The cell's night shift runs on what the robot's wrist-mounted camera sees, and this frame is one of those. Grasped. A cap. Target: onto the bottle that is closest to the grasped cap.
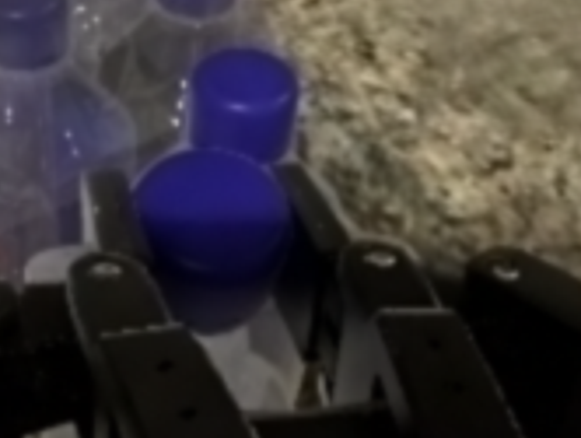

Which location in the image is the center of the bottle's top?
(190, 325)
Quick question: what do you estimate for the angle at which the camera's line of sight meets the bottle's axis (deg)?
38 deg
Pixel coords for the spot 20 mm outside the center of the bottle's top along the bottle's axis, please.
(198, 256)
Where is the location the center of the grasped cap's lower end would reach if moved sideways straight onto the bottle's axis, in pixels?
(194, 289)
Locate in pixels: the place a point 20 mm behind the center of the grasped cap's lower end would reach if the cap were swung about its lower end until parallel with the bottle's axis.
(205, 191)
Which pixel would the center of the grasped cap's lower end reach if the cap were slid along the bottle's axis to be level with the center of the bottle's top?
(193, 304)
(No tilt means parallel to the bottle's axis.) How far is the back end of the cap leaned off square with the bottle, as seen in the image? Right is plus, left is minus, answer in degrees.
5°
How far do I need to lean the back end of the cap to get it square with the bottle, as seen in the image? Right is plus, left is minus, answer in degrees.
-5°
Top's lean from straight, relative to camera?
9° toward the camera.
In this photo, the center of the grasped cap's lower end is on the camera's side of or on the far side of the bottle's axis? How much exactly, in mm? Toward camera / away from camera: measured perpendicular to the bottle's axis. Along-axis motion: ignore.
Far side, 5.3 mm
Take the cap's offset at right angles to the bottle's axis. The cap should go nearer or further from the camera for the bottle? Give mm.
Nearer, 5.3 mm.
